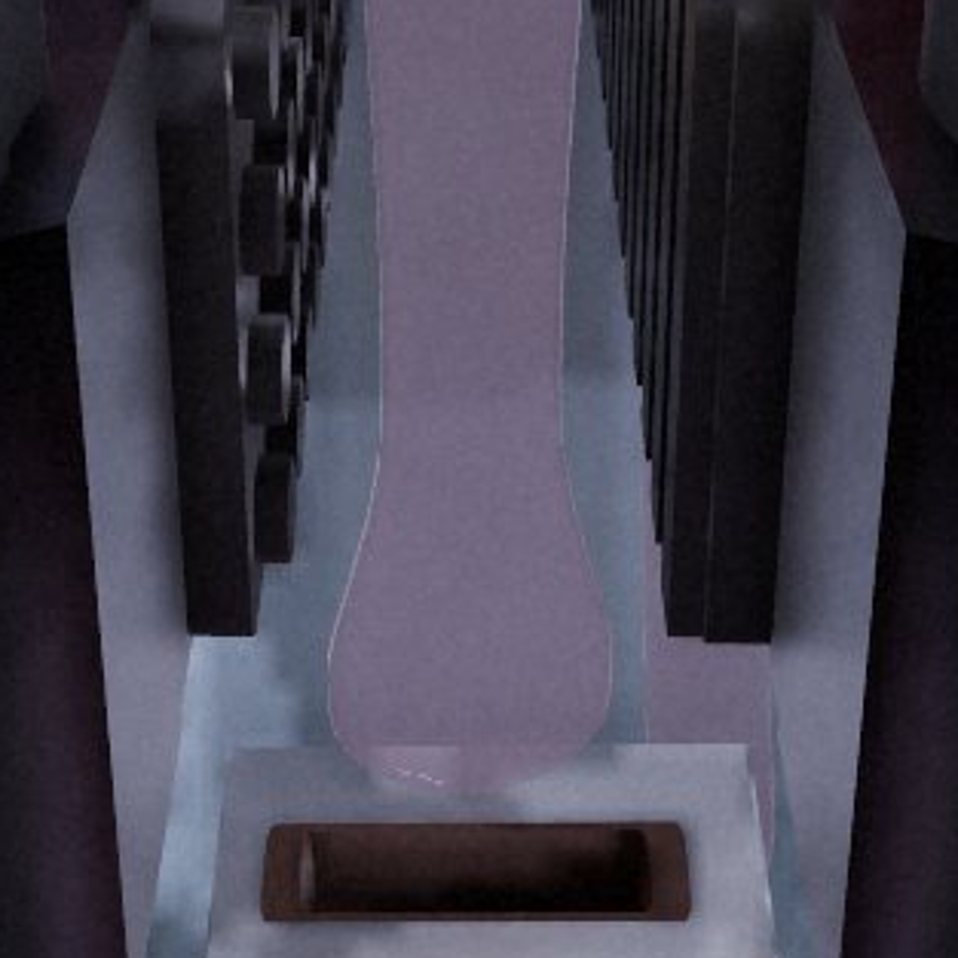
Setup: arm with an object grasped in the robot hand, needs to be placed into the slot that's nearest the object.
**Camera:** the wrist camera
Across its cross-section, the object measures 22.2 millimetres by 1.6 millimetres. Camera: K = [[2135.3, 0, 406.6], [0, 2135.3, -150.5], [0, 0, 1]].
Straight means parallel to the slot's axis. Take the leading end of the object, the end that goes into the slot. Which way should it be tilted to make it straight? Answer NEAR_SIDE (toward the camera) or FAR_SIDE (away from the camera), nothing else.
NEAR_SIDE
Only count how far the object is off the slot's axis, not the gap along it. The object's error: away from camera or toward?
Away from the camera.
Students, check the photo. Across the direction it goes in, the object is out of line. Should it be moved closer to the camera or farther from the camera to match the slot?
Closer
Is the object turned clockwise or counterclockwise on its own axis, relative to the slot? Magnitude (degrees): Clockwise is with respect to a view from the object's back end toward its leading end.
Counterclockwise, 4°
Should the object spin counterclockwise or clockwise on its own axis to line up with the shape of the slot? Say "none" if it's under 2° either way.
Clockwise
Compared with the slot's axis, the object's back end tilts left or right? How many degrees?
Right, 1°
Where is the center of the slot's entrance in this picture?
[474, 871]
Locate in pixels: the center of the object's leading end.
[469, 786]
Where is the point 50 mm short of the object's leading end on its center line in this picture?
[471, 420]
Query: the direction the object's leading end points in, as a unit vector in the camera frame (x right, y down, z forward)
[0.02, 0.77, 0.63]
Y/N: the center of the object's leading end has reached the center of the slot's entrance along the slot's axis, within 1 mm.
Yes
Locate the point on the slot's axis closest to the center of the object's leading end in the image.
[474, 866]
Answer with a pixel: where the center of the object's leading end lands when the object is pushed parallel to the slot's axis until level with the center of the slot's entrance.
[469, 790]
